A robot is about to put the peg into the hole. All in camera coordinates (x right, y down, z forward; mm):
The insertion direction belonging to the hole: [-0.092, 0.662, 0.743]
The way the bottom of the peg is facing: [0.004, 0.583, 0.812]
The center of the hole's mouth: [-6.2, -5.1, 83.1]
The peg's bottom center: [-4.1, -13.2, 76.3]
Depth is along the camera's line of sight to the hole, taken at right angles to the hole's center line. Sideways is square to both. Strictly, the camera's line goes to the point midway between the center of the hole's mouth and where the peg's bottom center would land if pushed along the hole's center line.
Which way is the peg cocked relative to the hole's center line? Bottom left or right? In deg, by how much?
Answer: 6° right
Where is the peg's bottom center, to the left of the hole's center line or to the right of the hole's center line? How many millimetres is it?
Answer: 1.1 mm right
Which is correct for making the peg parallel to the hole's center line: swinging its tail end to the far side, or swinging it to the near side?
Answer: Far side
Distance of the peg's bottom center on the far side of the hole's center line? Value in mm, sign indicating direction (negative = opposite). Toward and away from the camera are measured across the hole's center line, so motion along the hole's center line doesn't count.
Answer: 1.6
